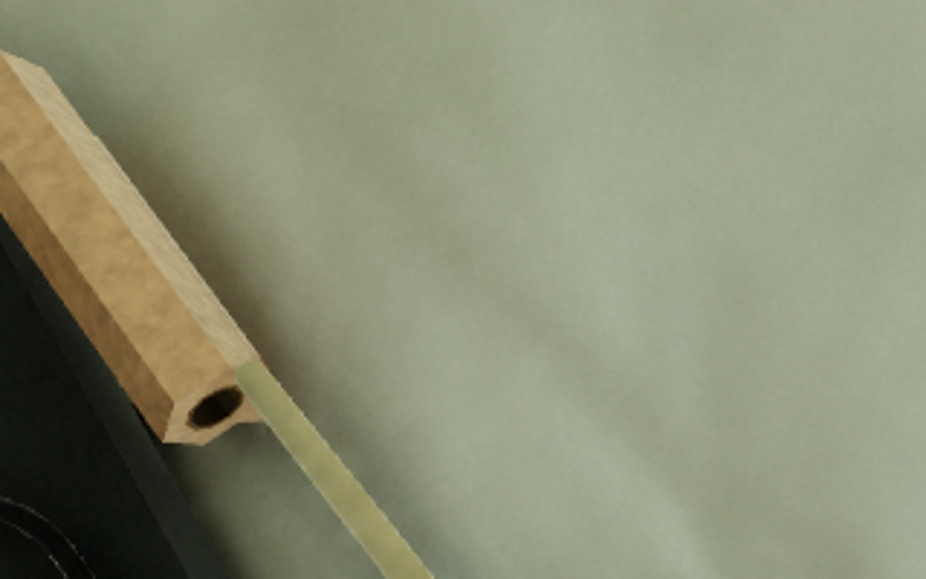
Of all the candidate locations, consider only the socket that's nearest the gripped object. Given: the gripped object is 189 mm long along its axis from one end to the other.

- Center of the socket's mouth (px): (216, 407)
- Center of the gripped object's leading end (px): (247, 371)
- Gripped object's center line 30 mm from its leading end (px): (376, 535)
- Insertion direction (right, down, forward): [-0.60, -0.77, 0.22]
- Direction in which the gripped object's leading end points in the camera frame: [-0.62, -0.73, 0.31]
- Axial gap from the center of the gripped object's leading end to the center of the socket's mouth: 0.7 mm
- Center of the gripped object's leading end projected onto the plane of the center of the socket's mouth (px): (244, 367)
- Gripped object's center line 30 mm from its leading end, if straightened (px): (376, 546)

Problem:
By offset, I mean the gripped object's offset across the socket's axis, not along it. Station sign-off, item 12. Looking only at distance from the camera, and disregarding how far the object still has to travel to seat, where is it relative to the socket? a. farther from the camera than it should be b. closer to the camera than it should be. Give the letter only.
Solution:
b

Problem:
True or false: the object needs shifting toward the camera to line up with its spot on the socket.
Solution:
False

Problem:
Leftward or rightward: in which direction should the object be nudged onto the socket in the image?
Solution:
Leftward
